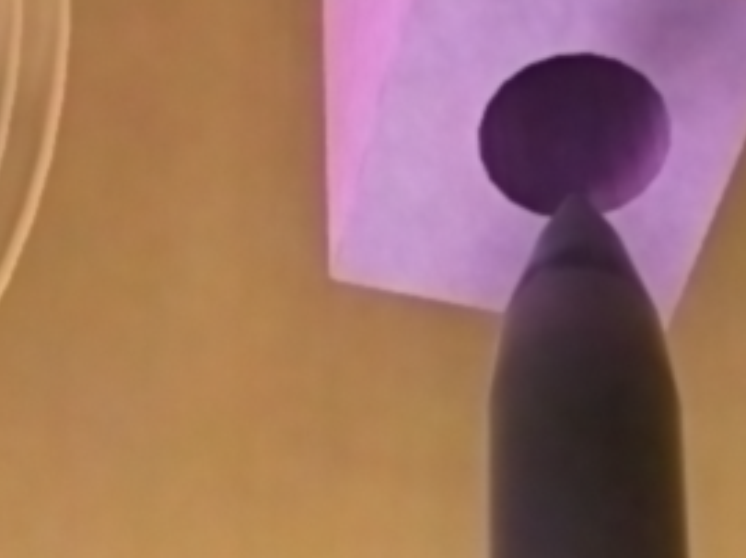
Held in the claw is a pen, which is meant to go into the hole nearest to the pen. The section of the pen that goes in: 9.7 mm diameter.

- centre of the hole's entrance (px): [575, 138]
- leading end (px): [577, 203]
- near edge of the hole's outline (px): [562, 53]
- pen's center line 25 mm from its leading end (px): [585, 444]
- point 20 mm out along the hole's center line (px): [608, 355]
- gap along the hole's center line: 6.2 mm
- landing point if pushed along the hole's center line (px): [567, 141]
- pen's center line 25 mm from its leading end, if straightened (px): [621, 501]
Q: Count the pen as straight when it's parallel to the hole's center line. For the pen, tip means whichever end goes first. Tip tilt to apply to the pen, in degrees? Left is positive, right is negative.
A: +3.0°
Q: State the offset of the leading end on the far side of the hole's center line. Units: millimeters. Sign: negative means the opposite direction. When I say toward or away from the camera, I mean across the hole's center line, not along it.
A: 0.1
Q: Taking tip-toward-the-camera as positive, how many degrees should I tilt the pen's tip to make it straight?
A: 8.8 degrees
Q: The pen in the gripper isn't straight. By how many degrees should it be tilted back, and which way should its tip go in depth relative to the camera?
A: 8.8°, tip toward the camera
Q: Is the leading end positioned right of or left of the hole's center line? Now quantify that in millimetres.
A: left, 0.5 mm
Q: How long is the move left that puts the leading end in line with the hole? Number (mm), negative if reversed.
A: -0.5
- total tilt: 9.3°
